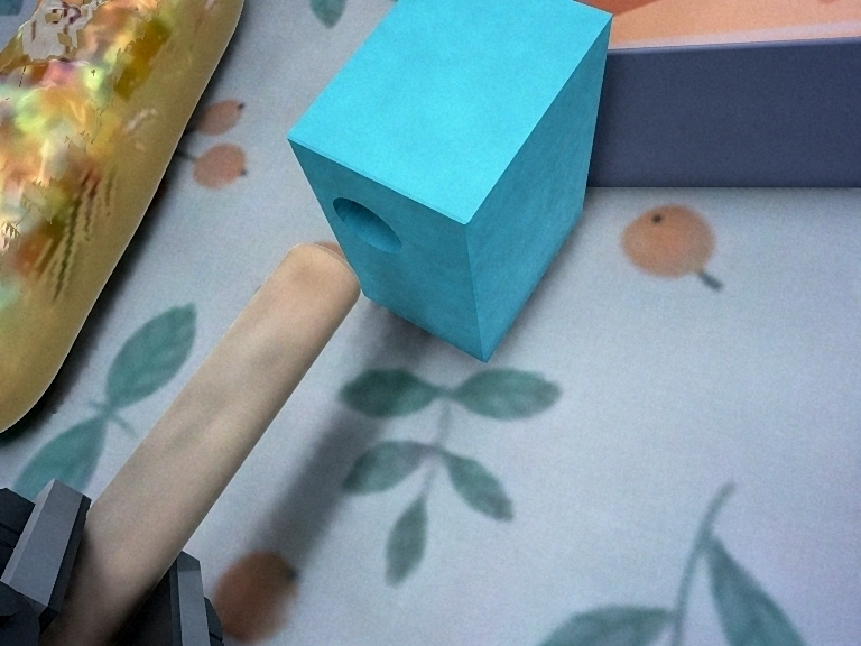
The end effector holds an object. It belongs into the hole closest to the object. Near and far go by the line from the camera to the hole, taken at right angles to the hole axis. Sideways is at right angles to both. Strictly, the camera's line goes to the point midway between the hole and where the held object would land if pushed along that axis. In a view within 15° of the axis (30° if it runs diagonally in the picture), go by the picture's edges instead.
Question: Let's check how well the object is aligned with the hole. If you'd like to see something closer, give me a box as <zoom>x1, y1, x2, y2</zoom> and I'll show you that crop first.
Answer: <zoom>50, 90, 440, 480</zoom>
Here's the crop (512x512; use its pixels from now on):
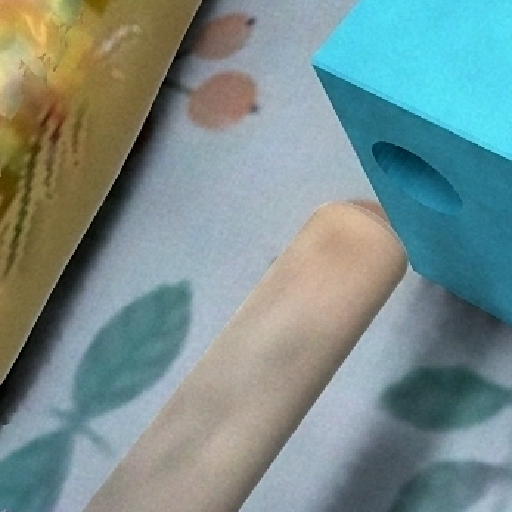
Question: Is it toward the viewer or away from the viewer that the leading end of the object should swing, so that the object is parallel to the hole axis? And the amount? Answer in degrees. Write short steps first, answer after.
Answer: If it were straight, the object would be seen about 74° from end-on
It's seen about 71° from end-on
Its back end leans 74 - 71 = 3° toward the viewer, so its leading end points away from the viewer
Final answer: 3° toward
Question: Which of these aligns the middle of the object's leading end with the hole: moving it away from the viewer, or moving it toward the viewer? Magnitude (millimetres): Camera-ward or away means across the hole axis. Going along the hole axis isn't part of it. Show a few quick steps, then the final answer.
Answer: Leading end at [376, 221], hole at [417, 179]
Gap along the axis ≈ 12.0 mm
Pushed straight in, it lands at [422, 160]
Its miss has a component of 18.7 px toward the viewer
Scale that way ≈ 2.22 px/mm
Offset = 18.7 / 2.22 = 8.4 mm
Final answer: 8.4 mm away
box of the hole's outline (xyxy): [372, 141, 463, 215]
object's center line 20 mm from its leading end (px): [294, 331]
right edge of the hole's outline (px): [461, 213]
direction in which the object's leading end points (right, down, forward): [0.51, -0.79, 0.33]
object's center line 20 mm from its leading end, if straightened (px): [292, 332]
